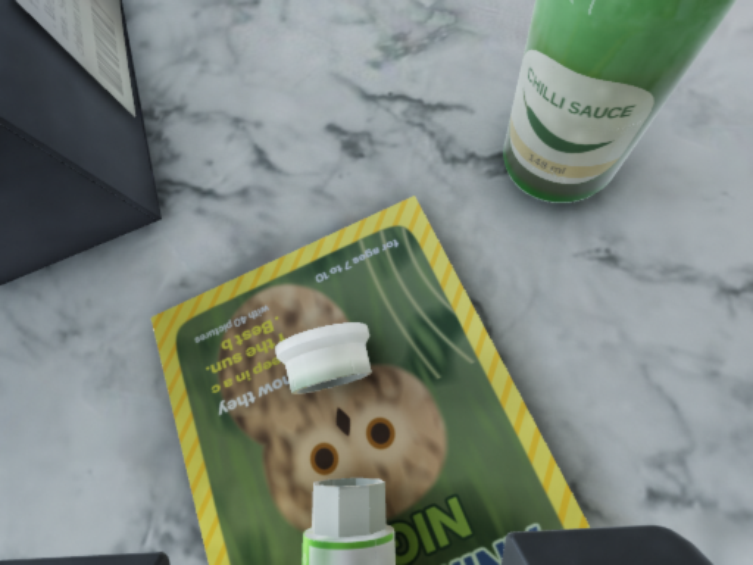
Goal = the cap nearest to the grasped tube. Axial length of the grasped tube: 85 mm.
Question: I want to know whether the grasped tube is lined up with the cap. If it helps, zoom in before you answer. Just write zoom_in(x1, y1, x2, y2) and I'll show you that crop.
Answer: zoom_in(190, 305, 450, 565)
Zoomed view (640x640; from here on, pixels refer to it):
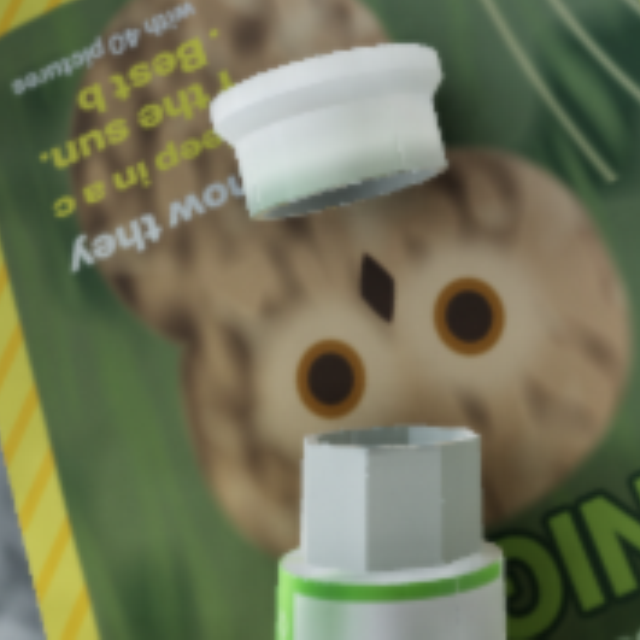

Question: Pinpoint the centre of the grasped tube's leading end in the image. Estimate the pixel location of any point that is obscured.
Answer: (390, 435)

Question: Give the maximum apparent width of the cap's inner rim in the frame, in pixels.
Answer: 177 px

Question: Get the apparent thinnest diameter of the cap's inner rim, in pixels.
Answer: 17 px

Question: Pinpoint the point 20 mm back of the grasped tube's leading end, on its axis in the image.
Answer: (391, 609)

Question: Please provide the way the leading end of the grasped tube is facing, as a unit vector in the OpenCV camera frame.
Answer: [-0.03, -0.94, 0.33]

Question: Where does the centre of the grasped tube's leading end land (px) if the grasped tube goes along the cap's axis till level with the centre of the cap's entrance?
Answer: (337, 196)

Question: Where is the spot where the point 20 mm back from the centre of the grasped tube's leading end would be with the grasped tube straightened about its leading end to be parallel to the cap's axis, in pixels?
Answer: (427, 602)

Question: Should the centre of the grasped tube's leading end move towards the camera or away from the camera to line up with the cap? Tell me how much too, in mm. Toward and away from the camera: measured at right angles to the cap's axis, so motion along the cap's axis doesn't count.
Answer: Can't tell exactly from this view: probably between 15 mm towards and 7 mm away. I'd look again from closer, or from another side.

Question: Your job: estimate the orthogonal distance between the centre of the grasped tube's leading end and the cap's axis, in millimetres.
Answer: 2 mm

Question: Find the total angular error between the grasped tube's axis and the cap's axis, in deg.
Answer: 13.3 degrees
